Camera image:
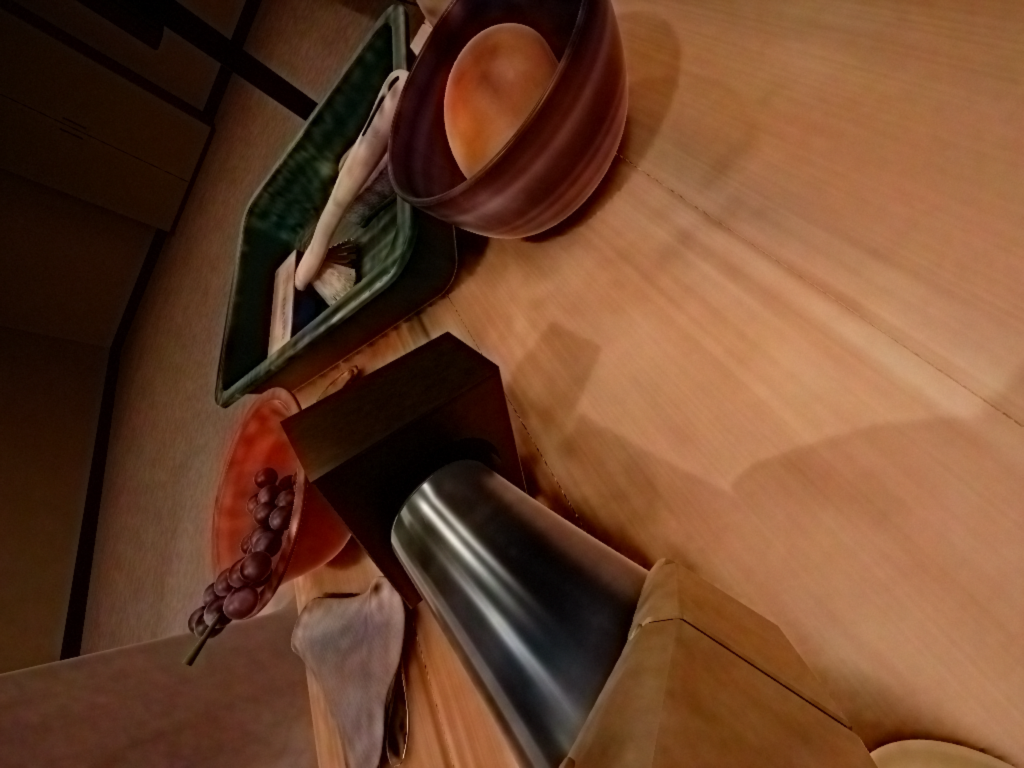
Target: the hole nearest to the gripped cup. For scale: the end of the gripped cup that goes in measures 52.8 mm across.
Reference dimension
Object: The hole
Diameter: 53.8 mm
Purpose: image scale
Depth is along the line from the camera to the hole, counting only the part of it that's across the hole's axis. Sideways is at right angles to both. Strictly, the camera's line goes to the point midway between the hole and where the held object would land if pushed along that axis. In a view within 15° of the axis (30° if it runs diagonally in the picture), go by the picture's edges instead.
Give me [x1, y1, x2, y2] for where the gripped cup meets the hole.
[230, 358, 640, 768]
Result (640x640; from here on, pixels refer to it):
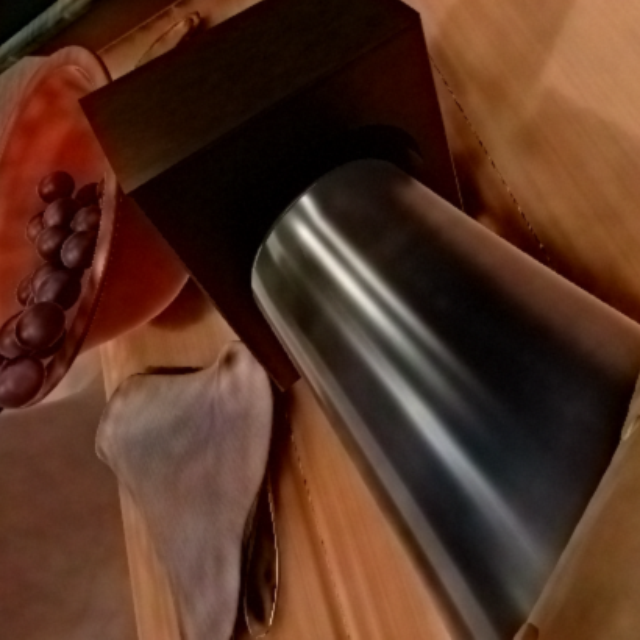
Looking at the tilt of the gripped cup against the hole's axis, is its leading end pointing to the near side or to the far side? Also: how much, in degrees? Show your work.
Leading end at (328, 230)
50 mm back along its center line: (463, 373)
If it were straight, that would be at (447, 379)
The difference has a component of 9.7 px to the far side
At about 1.79 px/mm, that's 9.7 / 1.79 = 5.4 mm
Its rear end leans asin(5.4 / 50) = 6° that way, so its leading end points to the near side
So: Near side, 6 deg
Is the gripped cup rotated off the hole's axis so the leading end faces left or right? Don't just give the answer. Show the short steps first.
Leading end at (328, 230)
50 mm back along its center line: (463, 373)
If it were straight, that would be at (447, 379)
The difference has a component of 16.4 px right
At about 4.87 px/mm, that's 16.4 / 4.87 = 3.4 mm
Its rear end leans asin(3.4 / 50) = 4° that way, so its leading end points left
So: Left
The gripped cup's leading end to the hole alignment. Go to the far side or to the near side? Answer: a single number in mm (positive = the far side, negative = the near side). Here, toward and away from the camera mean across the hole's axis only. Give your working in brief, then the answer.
Leading end at (328, 230), hole at (347, 206)
Gap along the axis ≈ 7.1 mm
Pushed straight in, it lands at (315, 213)
Its miss has a component of 15.4 px to the near side
Scale that way ≈ 2.22 px/mm
Offset = 15.4 / 2.22 = 6.9 mm
So: +6.9
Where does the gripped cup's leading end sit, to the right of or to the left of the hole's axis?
Left
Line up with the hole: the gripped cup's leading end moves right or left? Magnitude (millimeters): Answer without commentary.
Right, 7.7 mm
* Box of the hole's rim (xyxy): [257, 124, 422, 284]
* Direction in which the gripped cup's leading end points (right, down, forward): [-0.69, -0.47, 0.55]
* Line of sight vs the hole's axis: 53 deg
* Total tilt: 7 deg
